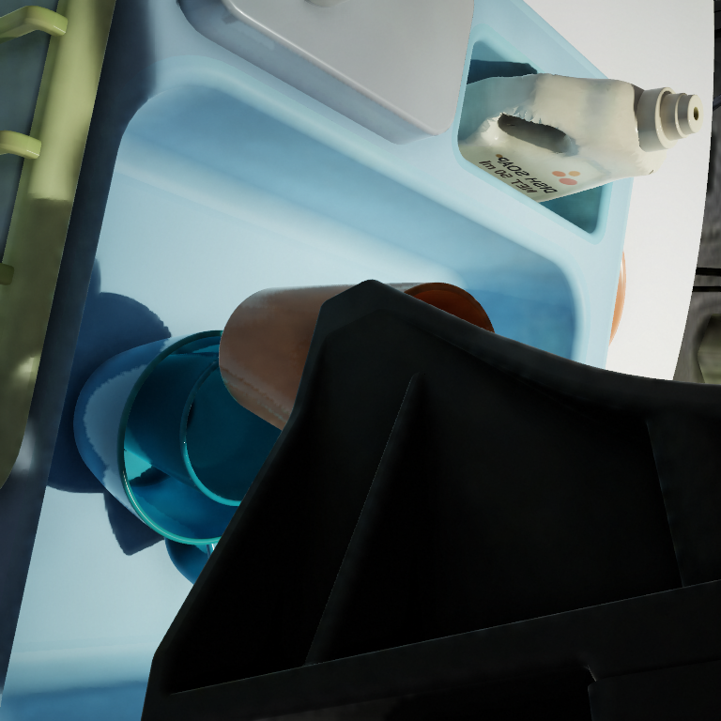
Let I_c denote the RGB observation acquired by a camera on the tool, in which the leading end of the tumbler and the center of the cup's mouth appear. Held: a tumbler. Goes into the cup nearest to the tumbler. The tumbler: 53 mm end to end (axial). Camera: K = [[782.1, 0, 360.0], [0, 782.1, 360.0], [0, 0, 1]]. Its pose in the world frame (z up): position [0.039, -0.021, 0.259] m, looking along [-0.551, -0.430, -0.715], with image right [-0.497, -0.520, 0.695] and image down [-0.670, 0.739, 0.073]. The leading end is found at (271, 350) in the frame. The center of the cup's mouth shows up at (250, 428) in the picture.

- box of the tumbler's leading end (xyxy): [216, 286, 321, 412]
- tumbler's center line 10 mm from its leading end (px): (296, 356)
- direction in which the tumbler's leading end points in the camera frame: [-0.66, -0.16, 0.74]
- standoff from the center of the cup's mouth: 16.0 mm
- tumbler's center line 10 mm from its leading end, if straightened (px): (298, 353)
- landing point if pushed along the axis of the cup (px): (233, 346)

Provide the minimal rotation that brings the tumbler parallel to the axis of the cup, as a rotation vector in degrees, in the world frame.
[5, 1, 0]

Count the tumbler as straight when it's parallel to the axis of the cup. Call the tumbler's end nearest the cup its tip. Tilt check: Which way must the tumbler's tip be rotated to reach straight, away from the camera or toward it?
The tip must be rotated 2° toward the camera.

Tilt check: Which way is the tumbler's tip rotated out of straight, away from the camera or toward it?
The tip is rotated 2° away from the camera.

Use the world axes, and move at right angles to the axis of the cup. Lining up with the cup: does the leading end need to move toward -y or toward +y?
+y

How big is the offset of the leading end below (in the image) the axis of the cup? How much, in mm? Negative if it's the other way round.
-19.9

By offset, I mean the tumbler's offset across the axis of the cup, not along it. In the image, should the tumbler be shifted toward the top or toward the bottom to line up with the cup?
Toward the bottom

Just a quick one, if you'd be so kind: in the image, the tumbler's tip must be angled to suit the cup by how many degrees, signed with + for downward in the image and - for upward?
+5°

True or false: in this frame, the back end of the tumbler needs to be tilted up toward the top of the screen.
True

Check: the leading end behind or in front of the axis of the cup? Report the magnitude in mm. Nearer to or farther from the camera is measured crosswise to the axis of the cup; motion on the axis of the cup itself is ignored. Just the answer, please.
in front, 9.8 mm

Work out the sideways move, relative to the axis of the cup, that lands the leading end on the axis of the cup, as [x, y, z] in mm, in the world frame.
[-19.1, 11.3, 0.0]
